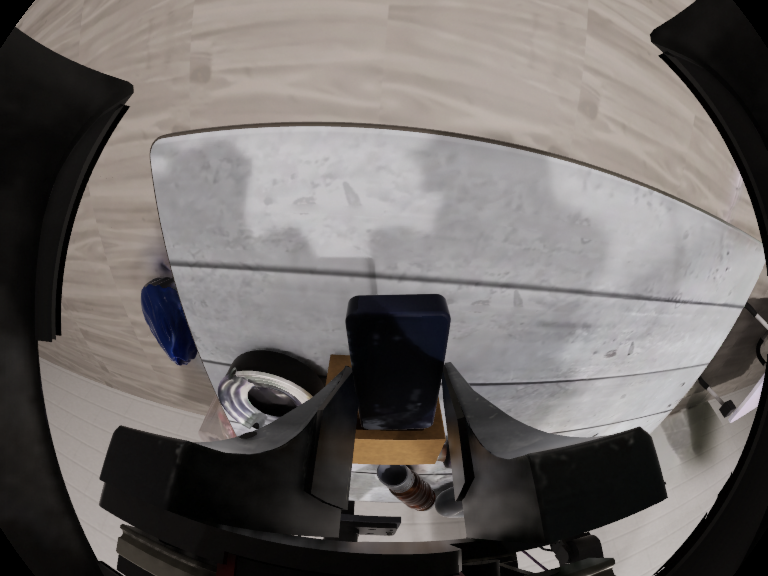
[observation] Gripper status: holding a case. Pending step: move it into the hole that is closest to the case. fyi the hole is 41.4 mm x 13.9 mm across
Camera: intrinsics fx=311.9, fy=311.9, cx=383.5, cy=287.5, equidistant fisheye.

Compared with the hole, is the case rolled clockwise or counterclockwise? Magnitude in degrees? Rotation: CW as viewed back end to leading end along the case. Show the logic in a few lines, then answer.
Across its leading end, its midline runs from [364, 420] to [429, 419]
Matched to the hole, that would run from [364, 421] to [429, 419]
So it's rolled about 1° clockwise
=> clockwise, 1°
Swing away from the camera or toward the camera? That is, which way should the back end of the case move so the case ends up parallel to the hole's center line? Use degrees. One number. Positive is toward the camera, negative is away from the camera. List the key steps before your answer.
If it were straight, the case would be seen about 34° from end-on
It's seen about 30° from end-on
Its back end leans 34 - 30 = 4° toward the camera, so its leading end points away from the camera
=> -4
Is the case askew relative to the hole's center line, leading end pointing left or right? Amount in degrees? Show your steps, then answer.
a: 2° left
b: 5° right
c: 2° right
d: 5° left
Leading end at [396, 420]
50 mm back along its center line: [397, 365]
If it were straight, that would be at [407, 362]
The difference has a component of 9.3 px left
At about 2.16 px/mm, that's 9.3 / 2.16 = 4.3 mm
Its back end leans asin(4.3 / 50) = 5° that way, so its leading end points right
=> b
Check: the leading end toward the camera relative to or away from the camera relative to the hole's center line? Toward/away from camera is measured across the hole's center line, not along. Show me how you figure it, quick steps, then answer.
Leading end at [396, 420], hole at [388, 420]
Gap along the axis ≈ 4.6 mm
Pushed straight in, it lands at [396, 424]
Its miss has a component of 2.7 px toward the camera
Scale that way ≈ 1.38 px/mm
Offset = 2.7 / 1.38 = 2.0 mm
=> toward
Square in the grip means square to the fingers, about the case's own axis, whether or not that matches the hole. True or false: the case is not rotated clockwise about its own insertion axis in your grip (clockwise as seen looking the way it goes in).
True
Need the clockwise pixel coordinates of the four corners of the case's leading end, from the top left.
[364, 411], [428, 410], [430, 429], [363, 430]
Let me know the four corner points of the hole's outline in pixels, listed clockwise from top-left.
[354, 410], [422, 411], [424, 430], [353, 429]
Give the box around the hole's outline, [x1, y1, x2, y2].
[353, 410, 424, 430]
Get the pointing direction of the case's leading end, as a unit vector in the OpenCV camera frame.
[0.02, 0.82, 0.58]
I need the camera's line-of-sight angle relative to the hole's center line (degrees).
34°
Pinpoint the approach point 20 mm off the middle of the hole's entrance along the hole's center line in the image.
[391, 401]
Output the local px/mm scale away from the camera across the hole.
1.4
